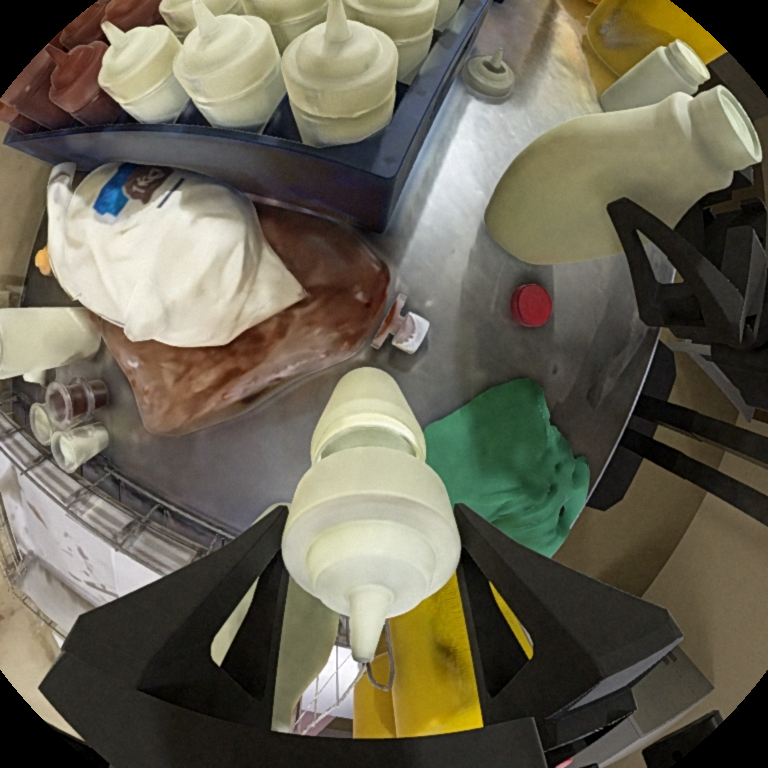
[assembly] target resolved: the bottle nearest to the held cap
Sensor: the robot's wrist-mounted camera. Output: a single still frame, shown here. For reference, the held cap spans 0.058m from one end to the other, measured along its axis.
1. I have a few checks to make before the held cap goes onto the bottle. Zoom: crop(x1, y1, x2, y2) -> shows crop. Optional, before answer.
crop(160, 360, 510, 710)
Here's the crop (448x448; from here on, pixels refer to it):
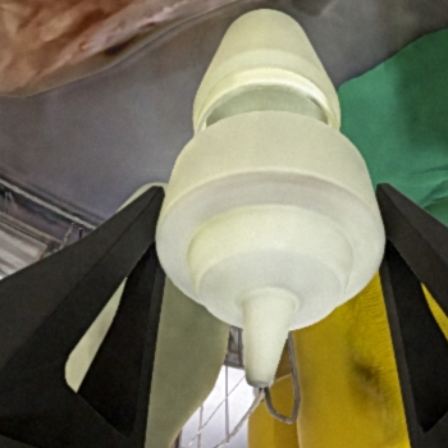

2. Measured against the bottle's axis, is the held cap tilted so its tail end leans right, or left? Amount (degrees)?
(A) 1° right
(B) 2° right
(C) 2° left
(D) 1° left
C
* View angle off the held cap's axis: 40°
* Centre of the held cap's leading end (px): [270, 196]
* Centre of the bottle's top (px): [267, 152]
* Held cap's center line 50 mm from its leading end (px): [270, 359]
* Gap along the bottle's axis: 27.2 mm

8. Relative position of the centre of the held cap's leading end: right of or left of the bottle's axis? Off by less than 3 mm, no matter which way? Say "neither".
neither

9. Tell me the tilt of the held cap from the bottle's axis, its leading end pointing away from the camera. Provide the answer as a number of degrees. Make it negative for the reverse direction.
-7

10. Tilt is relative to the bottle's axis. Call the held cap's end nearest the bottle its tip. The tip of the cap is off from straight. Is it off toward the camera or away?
toward
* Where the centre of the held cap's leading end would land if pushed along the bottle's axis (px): [268, 152]
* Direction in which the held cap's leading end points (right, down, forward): [-0.03, -0.30, 0.95]
